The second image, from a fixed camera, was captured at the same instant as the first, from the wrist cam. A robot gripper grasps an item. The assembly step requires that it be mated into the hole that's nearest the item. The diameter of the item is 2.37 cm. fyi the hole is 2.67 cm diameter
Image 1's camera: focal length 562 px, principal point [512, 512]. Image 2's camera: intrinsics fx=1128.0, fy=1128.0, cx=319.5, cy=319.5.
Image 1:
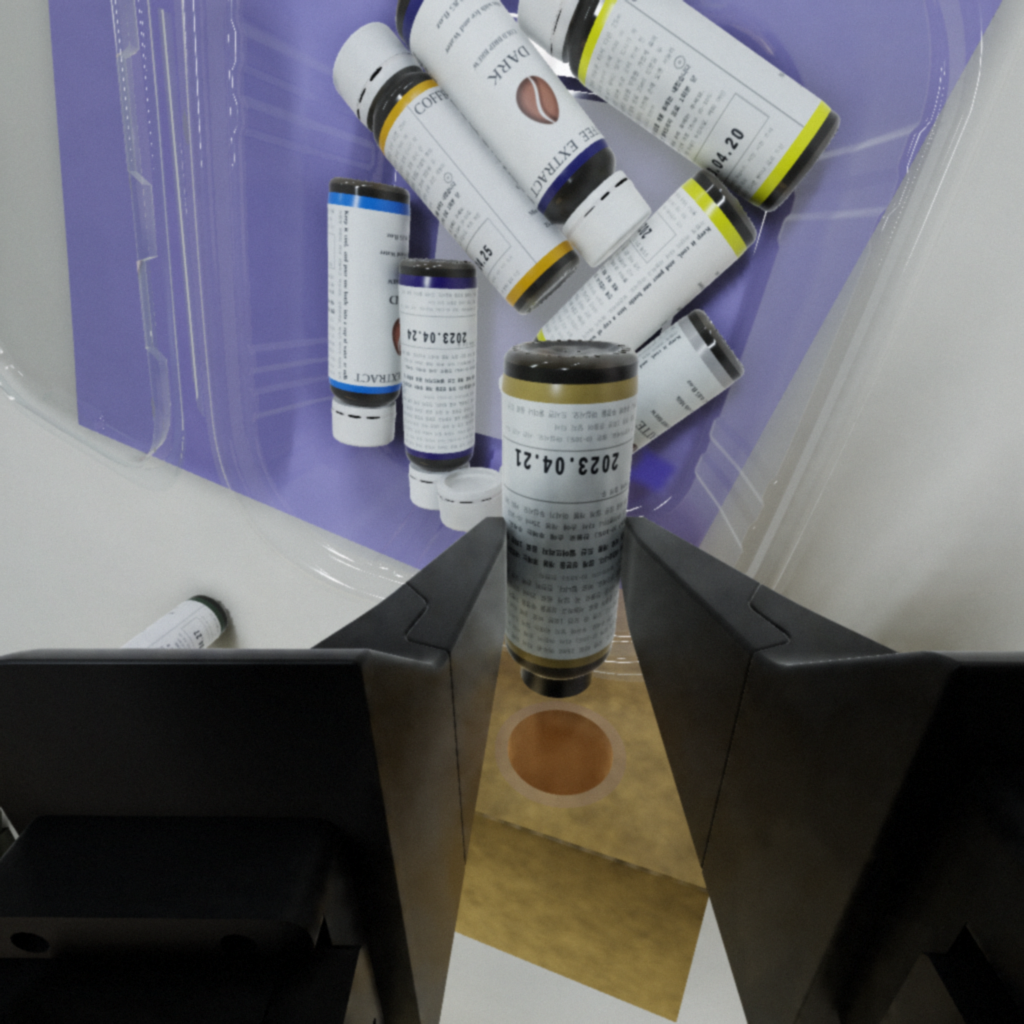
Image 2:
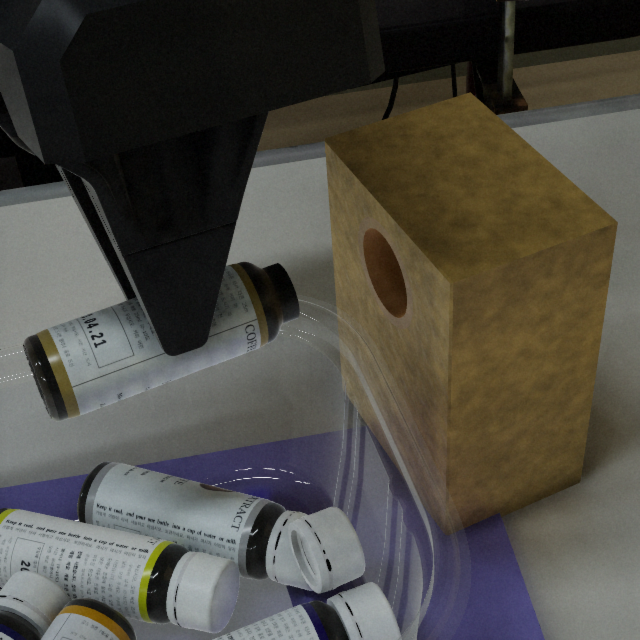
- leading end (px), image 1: [556, 672]
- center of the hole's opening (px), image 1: [559, 748]
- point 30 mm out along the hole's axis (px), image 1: [566, 654]
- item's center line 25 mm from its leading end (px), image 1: [560, 575]
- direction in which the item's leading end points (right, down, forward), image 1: [0.00, 0.91, 0.42]
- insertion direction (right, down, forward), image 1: [-0.01, 0.91, 0.42]
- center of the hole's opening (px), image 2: [384, 273]
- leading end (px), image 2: [287, 290]
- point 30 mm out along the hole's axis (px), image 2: [287, 308]
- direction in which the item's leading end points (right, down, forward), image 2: [0.90, -0.34, 0.28]
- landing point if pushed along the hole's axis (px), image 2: [384, 256]
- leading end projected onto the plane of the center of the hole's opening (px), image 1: [551, 768]
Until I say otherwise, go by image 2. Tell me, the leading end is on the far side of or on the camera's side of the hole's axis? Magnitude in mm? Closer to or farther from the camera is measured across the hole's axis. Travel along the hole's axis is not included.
4.8 mm to the camera's side
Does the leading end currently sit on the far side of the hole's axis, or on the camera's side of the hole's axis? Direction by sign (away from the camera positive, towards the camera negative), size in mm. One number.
-4.8
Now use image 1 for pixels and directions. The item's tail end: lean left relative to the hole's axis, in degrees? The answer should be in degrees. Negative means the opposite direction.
0.6
